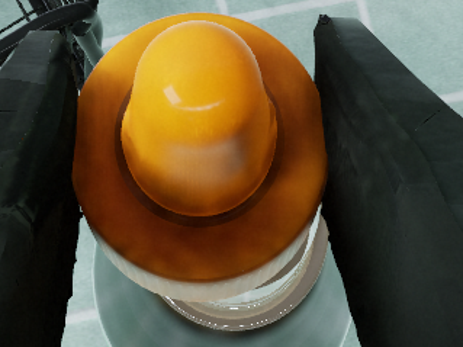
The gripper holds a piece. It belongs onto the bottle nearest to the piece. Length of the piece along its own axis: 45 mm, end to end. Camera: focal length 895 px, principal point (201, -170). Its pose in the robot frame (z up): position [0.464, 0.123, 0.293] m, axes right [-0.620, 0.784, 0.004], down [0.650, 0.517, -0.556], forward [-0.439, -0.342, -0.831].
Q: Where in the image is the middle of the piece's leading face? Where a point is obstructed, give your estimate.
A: (200, 166)
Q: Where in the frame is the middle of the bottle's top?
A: (232, 215)
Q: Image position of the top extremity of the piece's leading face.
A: (200, 47)
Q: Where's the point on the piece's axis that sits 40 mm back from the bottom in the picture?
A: (197, 82)
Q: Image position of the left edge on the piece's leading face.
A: (79, 166)
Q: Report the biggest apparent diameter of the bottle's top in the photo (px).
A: 172 px
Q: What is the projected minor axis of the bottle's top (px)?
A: 159 px
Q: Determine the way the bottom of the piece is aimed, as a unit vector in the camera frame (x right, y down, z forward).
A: [0.00, 0.51, 0.86]
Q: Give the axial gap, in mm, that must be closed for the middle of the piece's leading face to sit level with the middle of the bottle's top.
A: Hard to tell when looking along the axis: probably 32 to 48 mm. A look from the side would settle it.
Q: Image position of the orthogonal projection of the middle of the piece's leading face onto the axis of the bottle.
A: (241, 163)
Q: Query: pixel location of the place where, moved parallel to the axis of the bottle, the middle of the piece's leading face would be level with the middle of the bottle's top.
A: (199, 217)
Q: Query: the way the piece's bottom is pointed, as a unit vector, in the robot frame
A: [-0.04, -0.02, -1.00]
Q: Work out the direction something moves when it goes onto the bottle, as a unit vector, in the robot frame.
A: [0.00, 0.00, -1.00]
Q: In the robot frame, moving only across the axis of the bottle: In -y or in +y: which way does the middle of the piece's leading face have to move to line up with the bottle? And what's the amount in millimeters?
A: +y, 4.0 mm
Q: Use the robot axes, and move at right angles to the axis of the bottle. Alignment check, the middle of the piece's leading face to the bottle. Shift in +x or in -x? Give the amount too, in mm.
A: -x, 3.6 mm
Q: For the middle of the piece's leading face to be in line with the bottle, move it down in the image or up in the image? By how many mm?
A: up, 0.3 mm
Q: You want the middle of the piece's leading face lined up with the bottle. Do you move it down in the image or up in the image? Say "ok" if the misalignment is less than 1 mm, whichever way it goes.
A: ok
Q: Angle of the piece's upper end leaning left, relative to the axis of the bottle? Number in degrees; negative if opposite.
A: 0
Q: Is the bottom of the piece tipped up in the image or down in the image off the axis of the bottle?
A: up
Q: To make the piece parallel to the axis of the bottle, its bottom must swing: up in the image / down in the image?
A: down
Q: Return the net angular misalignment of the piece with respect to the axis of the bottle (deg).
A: 3°
